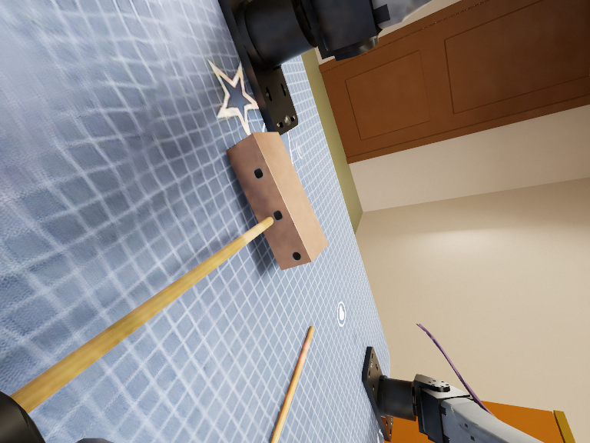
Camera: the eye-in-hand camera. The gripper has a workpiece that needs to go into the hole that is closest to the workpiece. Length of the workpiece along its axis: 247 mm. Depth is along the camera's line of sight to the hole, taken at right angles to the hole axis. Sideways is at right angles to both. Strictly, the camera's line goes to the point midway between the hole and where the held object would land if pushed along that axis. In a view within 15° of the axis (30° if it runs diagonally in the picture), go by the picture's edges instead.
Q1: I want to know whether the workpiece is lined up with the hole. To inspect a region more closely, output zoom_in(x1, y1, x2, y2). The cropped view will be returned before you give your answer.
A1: zoom_in(220, 170, 320, 270)
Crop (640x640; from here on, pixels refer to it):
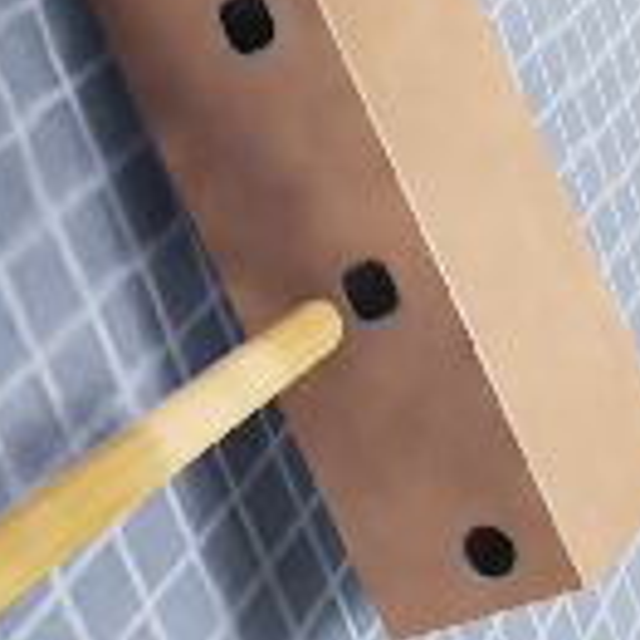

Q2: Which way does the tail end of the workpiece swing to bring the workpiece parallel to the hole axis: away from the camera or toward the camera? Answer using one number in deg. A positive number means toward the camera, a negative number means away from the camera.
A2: -9.7

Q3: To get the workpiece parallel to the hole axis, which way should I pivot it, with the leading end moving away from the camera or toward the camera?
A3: toward
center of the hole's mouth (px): [370, 291]
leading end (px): [322, 321]
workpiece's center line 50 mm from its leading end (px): [155, 444]
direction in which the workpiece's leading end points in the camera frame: [0.27, -0.26, 0.93]
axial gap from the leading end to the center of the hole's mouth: 10.6 mm
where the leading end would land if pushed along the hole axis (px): [361, 300]
